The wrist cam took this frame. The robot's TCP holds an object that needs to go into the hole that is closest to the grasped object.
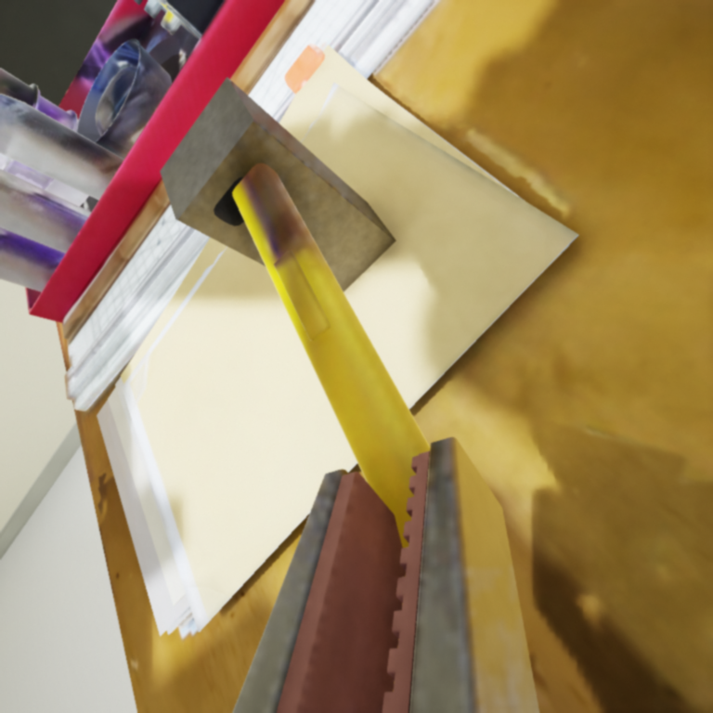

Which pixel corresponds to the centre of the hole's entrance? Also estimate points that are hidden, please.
[239, 202]
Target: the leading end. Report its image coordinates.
[252, 181]
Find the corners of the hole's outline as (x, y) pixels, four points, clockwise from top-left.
[241, 172], [268, 192], [237, 229], [209, 213]
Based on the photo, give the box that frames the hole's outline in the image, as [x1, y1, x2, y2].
[209, 172, 268, 229]
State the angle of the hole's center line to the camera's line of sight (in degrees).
35°
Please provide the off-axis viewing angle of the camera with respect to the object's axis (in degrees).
39°
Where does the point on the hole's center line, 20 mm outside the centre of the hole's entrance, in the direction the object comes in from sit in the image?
[258, 242]
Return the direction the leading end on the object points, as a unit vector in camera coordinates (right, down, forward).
[-0.42, -0.79, 0.44]
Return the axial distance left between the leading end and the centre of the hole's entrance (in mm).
1 mm
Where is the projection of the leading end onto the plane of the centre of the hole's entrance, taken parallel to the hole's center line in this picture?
[251, 178]
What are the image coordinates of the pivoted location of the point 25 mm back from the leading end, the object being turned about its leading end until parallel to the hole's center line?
[279, 231]
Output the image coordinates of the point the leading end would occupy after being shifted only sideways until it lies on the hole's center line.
[240, 204]
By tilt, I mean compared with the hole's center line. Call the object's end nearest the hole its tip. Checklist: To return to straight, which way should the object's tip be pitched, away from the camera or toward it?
The tip should be pitched 6° away from the camera.
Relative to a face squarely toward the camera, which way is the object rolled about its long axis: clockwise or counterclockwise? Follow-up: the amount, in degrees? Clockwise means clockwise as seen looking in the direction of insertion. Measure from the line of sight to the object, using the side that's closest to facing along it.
counterclockwise, 25°
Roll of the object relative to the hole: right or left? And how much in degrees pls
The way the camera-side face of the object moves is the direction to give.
0°
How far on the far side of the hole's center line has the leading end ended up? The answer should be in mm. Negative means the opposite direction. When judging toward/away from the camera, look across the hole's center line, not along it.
-5
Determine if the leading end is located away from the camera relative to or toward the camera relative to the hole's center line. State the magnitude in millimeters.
toward, 5 mm
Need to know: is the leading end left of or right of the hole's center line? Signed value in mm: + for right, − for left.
7
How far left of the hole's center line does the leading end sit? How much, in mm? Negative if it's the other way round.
-7
